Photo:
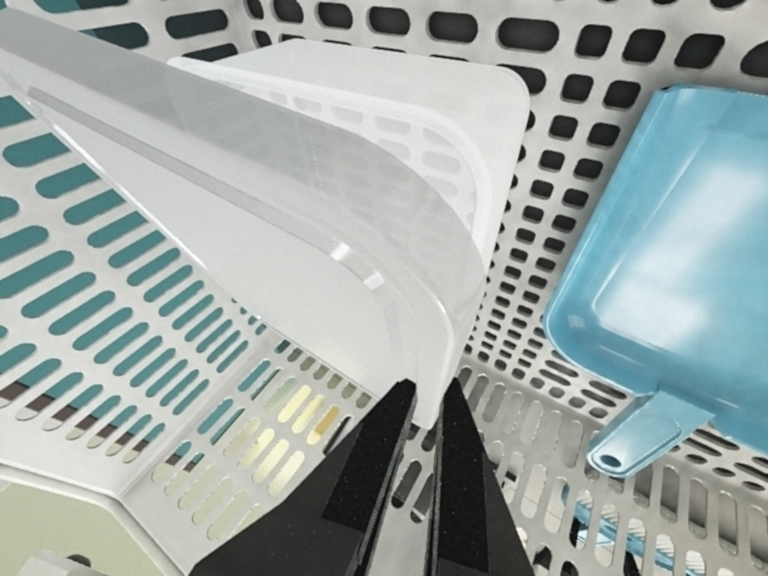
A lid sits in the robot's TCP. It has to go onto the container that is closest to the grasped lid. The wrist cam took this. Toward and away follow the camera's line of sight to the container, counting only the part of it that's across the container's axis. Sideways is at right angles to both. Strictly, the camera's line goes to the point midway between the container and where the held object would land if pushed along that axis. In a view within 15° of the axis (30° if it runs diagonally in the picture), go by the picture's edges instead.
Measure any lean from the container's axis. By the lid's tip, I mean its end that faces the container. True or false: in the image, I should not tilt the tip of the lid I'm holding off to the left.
True
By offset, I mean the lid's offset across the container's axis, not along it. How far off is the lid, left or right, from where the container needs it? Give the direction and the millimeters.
8 mm left
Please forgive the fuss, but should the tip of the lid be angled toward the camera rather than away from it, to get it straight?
No
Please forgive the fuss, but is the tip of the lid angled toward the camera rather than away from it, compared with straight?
Yes
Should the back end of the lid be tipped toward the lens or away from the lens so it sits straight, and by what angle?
Toward the lens, 9°
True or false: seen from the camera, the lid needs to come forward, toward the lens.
False
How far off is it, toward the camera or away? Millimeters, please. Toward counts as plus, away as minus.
+16 mm
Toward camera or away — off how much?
16 mm toward the camera.
